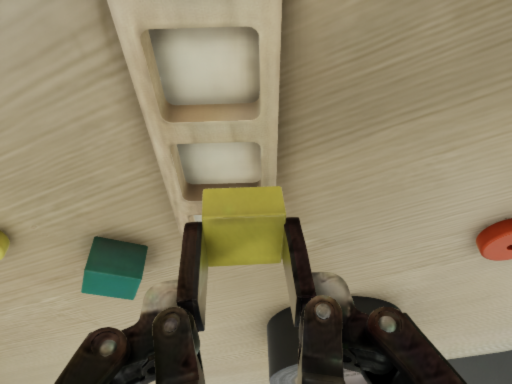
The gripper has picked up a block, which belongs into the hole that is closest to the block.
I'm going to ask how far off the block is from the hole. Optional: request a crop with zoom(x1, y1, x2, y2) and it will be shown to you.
zoom(120, 60, 400, 340)
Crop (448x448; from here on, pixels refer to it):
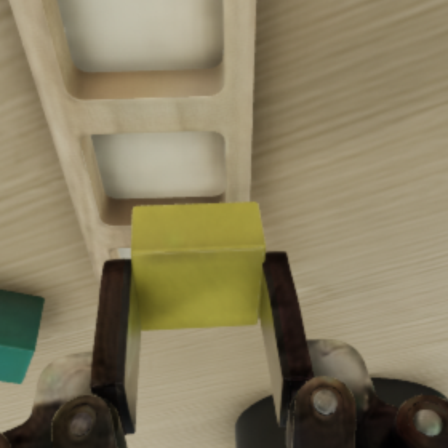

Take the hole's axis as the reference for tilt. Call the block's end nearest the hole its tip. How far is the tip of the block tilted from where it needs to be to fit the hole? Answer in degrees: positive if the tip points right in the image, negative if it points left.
-2.6°

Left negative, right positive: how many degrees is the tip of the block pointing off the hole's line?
-2.6°

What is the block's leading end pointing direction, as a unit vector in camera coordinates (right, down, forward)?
[-0.08, -0.68, 0.73]

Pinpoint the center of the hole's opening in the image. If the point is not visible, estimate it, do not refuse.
[158, 183]

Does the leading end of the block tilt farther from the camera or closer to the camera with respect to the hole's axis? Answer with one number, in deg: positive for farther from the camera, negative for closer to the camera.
+6.8

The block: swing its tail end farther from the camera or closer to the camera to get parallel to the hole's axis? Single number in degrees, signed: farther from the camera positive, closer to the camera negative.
+6.8

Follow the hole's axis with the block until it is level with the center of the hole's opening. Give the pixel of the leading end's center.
[195, 183]

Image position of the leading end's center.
[195, 244]

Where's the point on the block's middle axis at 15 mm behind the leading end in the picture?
[198, 287]
